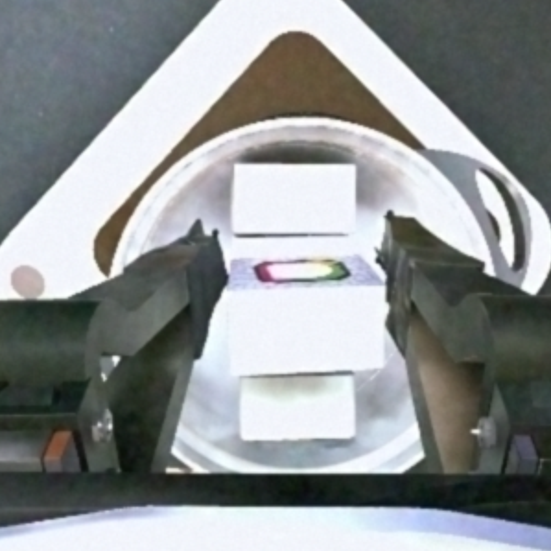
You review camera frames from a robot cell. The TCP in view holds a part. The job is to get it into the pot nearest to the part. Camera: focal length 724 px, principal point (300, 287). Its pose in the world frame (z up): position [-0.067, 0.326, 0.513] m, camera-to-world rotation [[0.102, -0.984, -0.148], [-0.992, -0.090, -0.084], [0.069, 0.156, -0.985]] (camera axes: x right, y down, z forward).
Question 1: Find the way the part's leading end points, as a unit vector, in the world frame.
[0.09, 0.03, -1.00]
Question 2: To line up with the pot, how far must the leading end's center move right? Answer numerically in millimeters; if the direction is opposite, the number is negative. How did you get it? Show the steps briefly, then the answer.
Leading end at (296, 292), pot at (305, 316)
Gap along the axis ≈ 4.9 mm
Pushed straight in, it lands at (295, 289)
Its miss has a component of 9.8 px left
Scale that way ≈ 3.43 px/mm
Offset = 9.8 / 3.43 = 2.9 mm
Answer: +2.9
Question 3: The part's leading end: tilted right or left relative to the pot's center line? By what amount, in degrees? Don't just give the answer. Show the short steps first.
Leading end at (296, 292)
50 mm back along its center line: (316, 350)
If it were straight, that would be at (311, 330)
The difference has a component of 5.1 px right
At about 4.62 px/mm, that's 5.1 / 4.62 = 1.1 mm
Its tail end leans asin(1.1 / 50) = 1° that way, so its leading end points left
Answer: Left, 1°
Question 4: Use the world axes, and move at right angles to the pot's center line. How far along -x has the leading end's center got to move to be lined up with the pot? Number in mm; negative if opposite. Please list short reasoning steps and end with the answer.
Move right ≈ 2.8 mm, along [0.10, -0.99, 0.00]
Move toward the bottom of the picture ≈ 8.1 mm, along [-0.99, -0.10, 0.00]
x: 2.8 × 0.1 + 8.1 × -0.99 = -7.7 mm
Answer: +7.7
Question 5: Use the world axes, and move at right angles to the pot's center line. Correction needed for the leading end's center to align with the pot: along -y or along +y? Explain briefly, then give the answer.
Move right ≈ 2.8 mm, along [0.10, -0.99, 0.00]
Move toward the bottom of the picture ≈ 8.1 mm, along [-0.99, -0.10, 0.00]
y: 2.8 × -0.99 + 8.1 × -0.1 = -3.6 mm
Answer: -y
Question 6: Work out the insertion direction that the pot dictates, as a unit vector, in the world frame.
[0.00, 0.00, -1.00]
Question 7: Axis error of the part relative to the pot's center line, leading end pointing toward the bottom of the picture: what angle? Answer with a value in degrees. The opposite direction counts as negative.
-5
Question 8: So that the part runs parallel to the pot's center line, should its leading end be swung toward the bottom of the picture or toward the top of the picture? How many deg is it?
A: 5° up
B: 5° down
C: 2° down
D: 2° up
B
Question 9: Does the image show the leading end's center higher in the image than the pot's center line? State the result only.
Yes
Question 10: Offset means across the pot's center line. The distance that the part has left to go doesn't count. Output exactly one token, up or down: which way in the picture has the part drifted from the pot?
up
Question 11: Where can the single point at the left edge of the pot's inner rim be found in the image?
(113, 319)
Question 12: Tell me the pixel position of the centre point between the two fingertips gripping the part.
(302, 252)
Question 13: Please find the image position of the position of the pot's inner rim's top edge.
(305, 122)
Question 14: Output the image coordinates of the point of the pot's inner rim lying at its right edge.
(491, 314)
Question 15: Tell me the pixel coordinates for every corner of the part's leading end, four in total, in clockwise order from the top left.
(230, 258), (360, 253), (360, 325), (233, 330)
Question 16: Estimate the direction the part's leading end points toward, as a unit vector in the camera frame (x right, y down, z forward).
[-0.09, -0.24, 0.97]
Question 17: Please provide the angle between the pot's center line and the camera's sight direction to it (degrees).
12°
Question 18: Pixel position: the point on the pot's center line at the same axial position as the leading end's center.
(306, 320)
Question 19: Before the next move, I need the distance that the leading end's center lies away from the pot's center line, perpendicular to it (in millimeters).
8.6 mm
